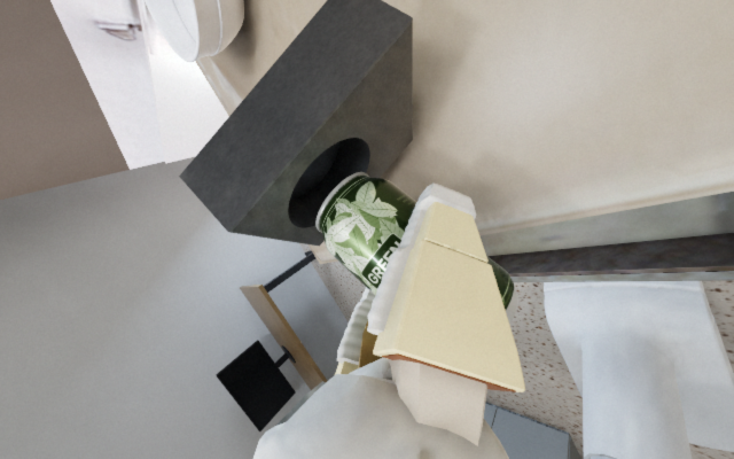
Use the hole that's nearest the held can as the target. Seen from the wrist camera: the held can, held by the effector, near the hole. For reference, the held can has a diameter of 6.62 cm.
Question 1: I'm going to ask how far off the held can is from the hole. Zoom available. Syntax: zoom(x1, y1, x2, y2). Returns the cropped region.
zoom(220, 110, 400, 290)
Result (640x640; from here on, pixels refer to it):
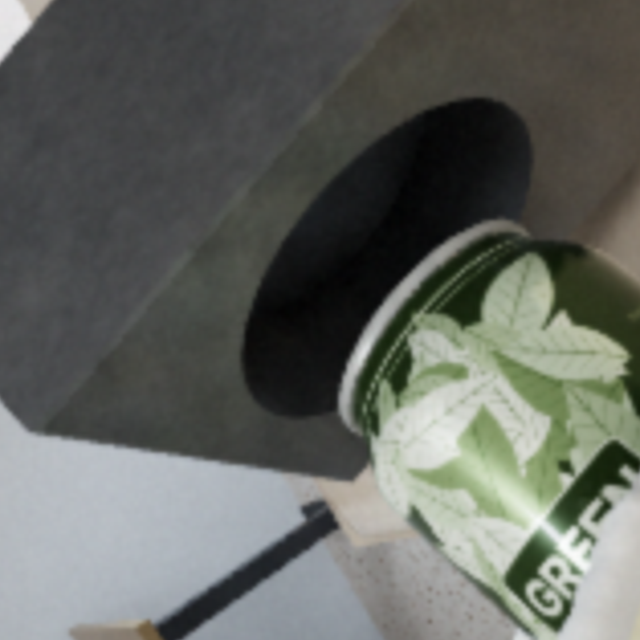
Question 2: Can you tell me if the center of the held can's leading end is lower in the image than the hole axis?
Yes
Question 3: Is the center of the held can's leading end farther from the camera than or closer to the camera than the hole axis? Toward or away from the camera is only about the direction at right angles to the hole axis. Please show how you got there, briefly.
Leading end at (436, 328), hole at (401, 273)
Gap along the axis ≈ 2.7 mm
Pushed straight in, it lands at (427, 320)
Its miss has a component of 49.9 px farther from the camera
Scale that way ≈ 2.22 px/mm
Offset = 49.9 / 2.22 = 22.5 mm
=> Farther
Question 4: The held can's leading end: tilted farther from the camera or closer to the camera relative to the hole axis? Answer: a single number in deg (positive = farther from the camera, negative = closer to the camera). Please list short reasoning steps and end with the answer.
If it were straight, the held can would be seen about 67° from end-on
It's seen about 68° from end-on
Its back end leans 68 - 67 = 1° farther from the camera, so its leading end points closer to the camera
=> -1
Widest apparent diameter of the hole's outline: 390 px
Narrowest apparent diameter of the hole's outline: 186 px
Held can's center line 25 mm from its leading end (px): (525, 404)
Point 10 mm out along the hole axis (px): (440, 307)
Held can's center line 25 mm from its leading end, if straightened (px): (523, 406)
